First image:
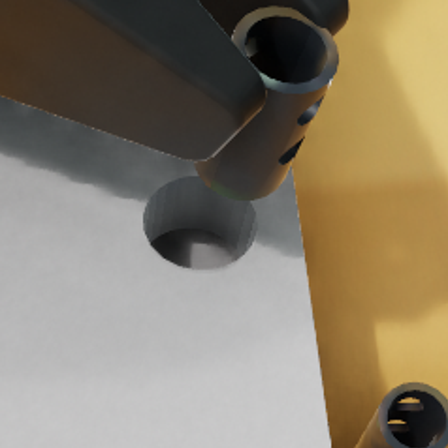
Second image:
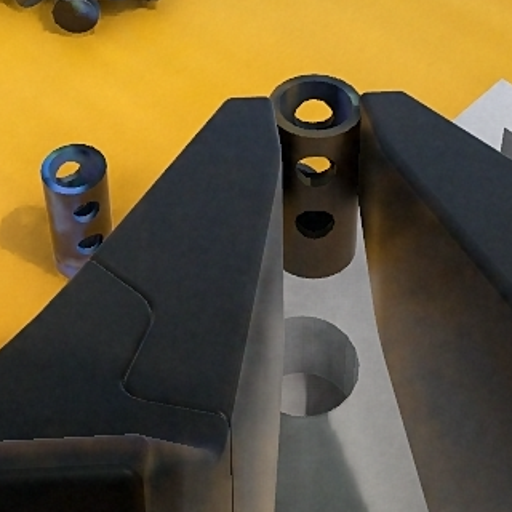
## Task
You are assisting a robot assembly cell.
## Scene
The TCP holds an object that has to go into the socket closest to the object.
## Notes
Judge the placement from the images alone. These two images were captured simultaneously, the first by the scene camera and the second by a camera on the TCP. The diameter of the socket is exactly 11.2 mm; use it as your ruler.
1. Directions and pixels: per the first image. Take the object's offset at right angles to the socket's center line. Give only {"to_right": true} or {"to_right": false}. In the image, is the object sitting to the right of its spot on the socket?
{"to_right": true}
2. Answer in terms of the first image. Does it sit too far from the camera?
No.
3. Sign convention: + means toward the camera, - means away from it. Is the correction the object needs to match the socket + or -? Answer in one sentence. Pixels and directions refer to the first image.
The correction is -.
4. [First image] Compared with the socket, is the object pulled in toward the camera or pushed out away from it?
Pulled in
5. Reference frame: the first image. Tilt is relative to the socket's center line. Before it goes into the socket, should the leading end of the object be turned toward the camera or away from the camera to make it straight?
toward
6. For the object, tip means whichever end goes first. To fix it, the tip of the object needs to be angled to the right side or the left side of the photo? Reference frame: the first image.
It needs to be angled to the right side.
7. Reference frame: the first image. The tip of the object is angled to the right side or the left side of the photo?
It is angled to the left side.
